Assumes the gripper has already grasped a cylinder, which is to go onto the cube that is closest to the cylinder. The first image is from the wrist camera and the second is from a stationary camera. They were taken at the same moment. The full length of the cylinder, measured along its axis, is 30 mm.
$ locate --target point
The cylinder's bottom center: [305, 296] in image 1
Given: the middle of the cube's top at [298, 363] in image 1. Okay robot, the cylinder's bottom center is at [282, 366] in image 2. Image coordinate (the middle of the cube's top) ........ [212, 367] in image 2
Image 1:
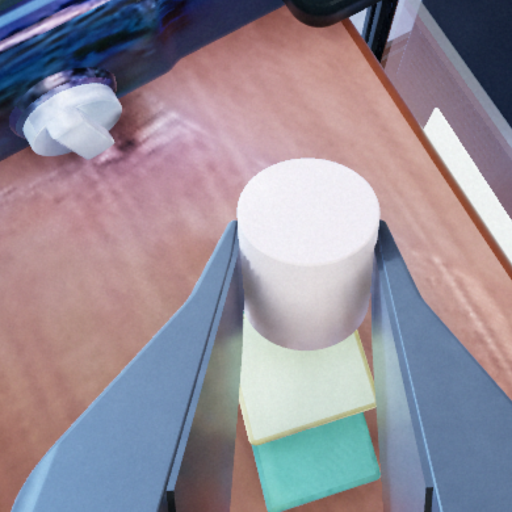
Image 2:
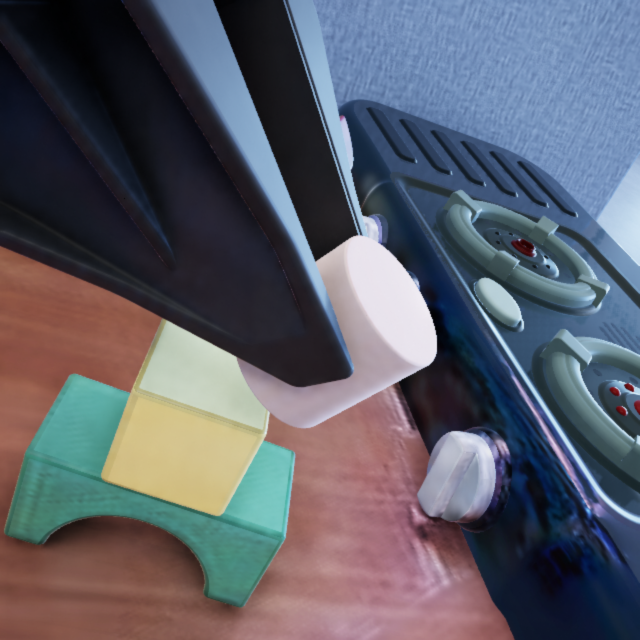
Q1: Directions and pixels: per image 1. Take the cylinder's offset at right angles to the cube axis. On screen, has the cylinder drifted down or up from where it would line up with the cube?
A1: Up

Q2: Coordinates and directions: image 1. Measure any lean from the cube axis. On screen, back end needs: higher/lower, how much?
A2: Lower, 27°

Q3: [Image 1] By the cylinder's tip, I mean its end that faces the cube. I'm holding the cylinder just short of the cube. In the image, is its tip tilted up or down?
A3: Down

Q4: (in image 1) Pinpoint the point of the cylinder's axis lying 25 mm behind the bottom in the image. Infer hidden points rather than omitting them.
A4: [308, 223]

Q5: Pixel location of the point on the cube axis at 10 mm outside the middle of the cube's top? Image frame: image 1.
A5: [300, 359]

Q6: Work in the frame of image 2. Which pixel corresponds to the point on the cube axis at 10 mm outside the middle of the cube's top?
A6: [227, 333]

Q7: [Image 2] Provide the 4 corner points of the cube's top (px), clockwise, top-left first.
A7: [164, 307], [280, 349], [268, 436], [131, 390]

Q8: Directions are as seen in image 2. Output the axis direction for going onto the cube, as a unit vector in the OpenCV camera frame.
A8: [-0.39, 0.76, 0.51]

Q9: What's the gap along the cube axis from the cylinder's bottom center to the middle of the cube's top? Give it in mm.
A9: 10.6 mm

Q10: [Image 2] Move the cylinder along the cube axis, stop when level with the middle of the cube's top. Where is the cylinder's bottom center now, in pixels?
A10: [264, 401]

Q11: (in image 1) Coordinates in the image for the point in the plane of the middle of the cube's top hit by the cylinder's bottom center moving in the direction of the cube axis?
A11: [304, 303]

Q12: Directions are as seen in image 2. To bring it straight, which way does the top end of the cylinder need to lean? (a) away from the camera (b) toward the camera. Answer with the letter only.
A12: a

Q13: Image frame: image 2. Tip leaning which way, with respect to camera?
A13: Away from the camera.
